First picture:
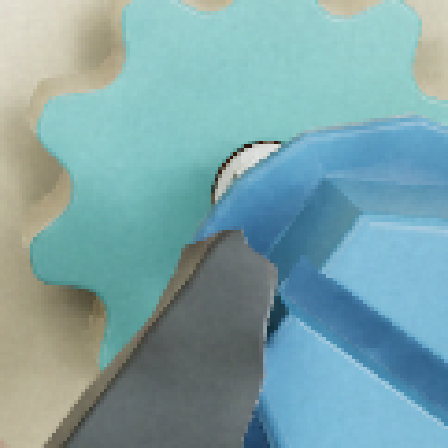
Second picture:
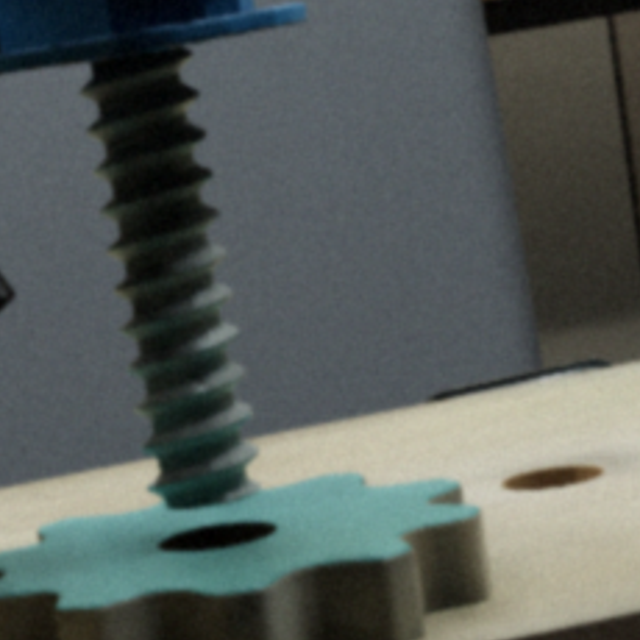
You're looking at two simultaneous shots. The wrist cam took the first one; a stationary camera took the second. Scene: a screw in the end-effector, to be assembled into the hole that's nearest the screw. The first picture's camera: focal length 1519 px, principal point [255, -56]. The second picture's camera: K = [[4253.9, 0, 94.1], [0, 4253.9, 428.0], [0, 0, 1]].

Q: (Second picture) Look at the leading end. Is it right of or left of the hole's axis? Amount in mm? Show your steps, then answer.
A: Leading end at [210, 501], hole at [217, 536]
Gap along the axis ≈ 3.3 mm
Pushed straight in, it lands at [215, 533]
Its miss has a component of 1.2 px left
Scale that way ≈ 9.99 px/mm
Offset = 1.2 / 9.99 = 0.1 mm
Answer: Left, 0.1 mm
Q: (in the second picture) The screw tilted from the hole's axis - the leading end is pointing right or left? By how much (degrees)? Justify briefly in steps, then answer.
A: Leading end at [210, 501]
30 mm back along its center line: [160, 206]
If it were straight, that would be at [164, 207]
The difference has a component of 2.8 px left
At about 10.07 px/mm, that's 2.8 / 10.07 = 0.3 mm
Its rear end leans asin(0.3 / 30) = 1° that way, so its leading end points right
Answer: Right, 1°
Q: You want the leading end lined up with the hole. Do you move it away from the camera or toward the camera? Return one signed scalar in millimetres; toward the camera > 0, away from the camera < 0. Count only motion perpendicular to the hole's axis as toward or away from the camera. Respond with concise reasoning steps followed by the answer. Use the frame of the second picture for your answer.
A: The second picture: leading end at [210, 501], hole at [217, 536]
The first picture: leading end at [263, 189], hole at [264, 192]
Let g be the gap along the axis, d the offset away from the second picture's camera, and s the offset to the right in the second picture
s ≈ -0.1 mm
In the second picture it looks 3.6 mm out along the axis: 0.98 g + 0.2 d = 3.6
In the first picture it looks -0.4 mm out along the axis: 0.38 g - 0.91 d + 0.17 s = -0.4
Solving: g = 3.3 mm, d = 1.8 mm
Answer: 1.8
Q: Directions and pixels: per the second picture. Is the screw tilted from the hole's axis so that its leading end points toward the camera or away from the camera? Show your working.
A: If it were straight, the screw would be seen about 79° from end-on
It's seen about 83° from end-on
Its rear end leans 83 - 79 = 4° away from the camera, so its leading end points toward the camera
Answer: Toward
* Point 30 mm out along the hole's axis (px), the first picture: [345, 286]
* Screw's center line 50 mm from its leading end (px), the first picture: [396, 337]
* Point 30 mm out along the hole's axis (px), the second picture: [170, 242]
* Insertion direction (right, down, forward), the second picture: [0.16, 0.97, 0.17]
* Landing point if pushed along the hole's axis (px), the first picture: [256, 180]
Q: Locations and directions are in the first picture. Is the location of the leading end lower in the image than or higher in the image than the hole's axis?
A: Higher
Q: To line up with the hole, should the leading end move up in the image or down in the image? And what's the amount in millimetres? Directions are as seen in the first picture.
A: Down, 1.5 mm
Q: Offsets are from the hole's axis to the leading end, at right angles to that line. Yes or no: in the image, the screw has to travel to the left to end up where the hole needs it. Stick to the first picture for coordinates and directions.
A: No
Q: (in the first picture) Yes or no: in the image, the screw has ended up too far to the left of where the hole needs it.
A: Yes
